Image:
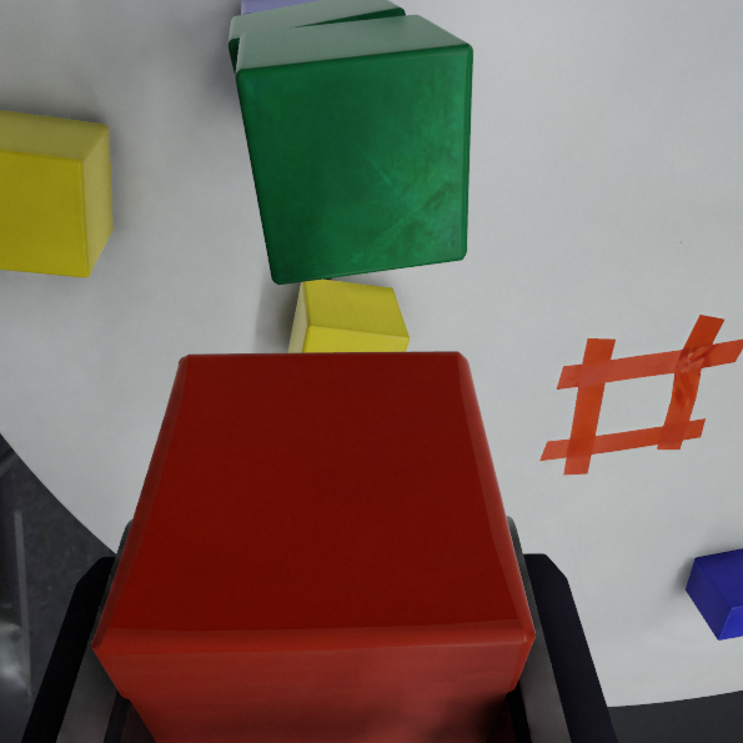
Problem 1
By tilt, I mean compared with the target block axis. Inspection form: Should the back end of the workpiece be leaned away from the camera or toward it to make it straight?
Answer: The back end should be leaned 4° toward the camera.

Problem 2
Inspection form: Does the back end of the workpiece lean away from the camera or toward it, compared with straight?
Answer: The back end leans 4° away from the camera.

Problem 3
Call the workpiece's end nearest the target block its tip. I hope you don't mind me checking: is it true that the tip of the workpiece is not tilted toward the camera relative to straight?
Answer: No

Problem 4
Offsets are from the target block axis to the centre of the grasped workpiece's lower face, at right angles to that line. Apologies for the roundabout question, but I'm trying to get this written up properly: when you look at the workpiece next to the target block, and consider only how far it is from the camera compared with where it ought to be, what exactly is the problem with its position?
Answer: It's too far from the camera

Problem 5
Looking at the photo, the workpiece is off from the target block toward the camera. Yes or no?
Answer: No

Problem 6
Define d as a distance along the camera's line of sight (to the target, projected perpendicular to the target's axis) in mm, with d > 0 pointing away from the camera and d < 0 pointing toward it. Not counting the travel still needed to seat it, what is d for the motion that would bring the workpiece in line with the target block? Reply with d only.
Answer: -33.5

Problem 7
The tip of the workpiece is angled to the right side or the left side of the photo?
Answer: It is angled to the right side.

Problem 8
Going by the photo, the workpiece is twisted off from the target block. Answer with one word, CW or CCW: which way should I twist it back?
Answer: CCW

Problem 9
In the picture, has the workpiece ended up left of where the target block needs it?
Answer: Yes

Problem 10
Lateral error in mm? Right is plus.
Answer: -20.6 mm
